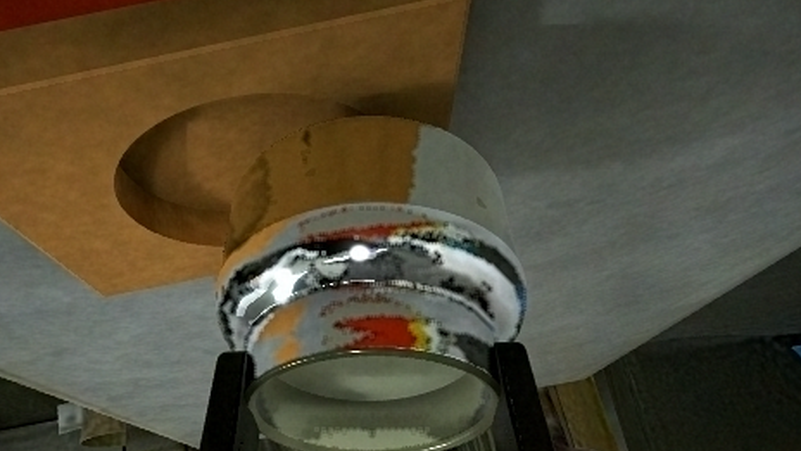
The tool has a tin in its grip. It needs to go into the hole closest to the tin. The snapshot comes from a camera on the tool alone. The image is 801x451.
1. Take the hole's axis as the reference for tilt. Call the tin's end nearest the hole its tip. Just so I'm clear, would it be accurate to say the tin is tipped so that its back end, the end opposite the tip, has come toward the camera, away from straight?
Yes
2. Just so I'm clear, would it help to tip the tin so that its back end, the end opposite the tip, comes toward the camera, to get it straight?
No
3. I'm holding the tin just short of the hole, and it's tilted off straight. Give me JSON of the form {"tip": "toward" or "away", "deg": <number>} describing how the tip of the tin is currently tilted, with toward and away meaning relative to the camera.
{"tip": "away", "deg": 15}
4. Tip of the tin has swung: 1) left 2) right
2
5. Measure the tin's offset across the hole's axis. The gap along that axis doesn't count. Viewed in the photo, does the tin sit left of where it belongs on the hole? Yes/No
No
